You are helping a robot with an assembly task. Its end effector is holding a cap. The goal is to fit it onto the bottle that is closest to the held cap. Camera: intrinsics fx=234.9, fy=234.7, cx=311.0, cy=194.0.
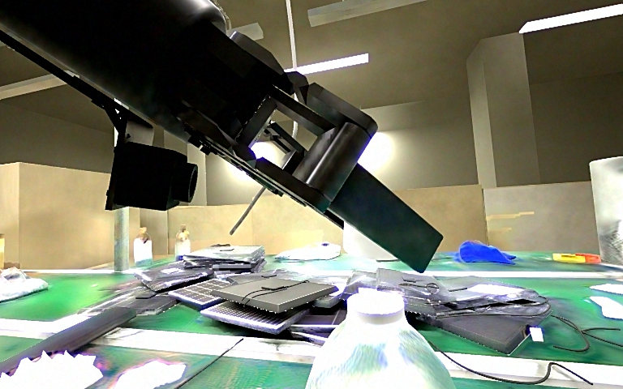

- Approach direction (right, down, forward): [0.06, 1.00, -0.06]
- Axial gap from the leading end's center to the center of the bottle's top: 28.0 mm
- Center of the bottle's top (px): [374, 301]
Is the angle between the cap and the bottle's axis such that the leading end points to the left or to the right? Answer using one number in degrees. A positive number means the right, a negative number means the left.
-4
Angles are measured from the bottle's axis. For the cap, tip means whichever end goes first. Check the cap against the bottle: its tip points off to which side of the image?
Left
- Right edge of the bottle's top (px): [404, 302]
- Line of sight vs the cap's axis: 73°
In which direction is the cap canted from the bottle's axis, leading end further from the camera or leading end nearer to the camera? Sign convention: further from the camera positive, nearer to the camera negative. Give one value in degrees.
+7
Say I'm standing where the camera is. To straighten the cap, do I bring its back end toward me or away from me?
Away
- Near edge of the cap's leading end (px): [376, 260]
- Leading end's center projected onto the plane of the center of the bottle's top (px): [379, 300]
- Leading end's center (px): [375, 249]
